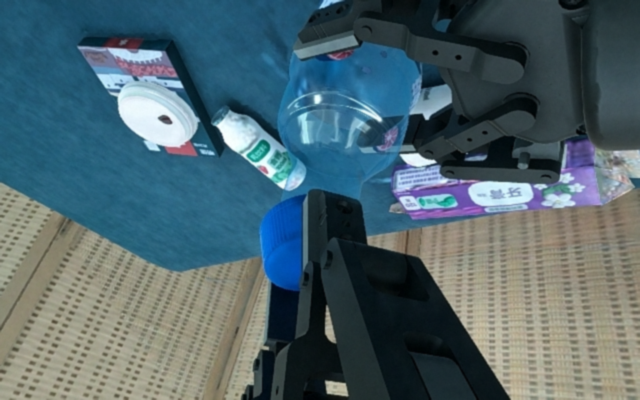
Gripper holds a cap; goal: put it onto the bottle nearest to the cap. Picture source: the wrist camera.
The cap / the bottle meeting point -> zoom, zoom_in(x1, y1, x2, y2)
zoom_in(240, 130, 400, 290)
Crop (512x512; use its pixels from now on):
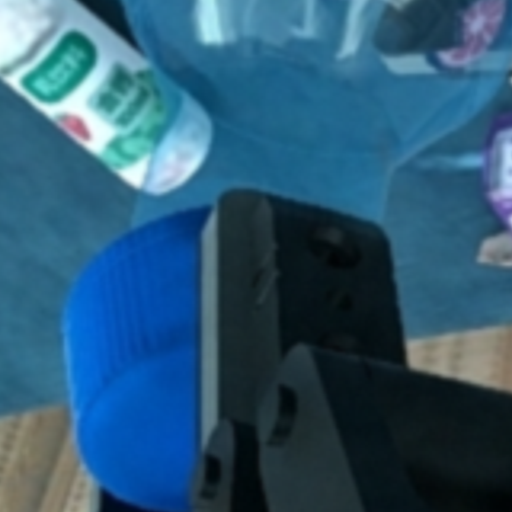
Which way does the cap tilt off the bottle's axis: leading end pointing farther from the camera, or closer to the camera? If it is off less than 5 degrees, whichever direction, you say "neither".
Farther
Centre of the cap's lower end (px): (214, 310)
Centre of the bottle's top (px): (248, 252)
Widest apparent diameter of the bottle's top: 242 px
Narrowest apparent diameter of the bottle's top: 125 px
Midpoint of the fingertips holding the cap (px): (229, 377)
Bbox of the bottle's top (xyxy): [131, 178, 367, 315]
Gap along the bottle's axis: 10.0 mm
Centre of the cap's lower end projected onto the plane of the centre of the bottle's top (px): (231, 249)
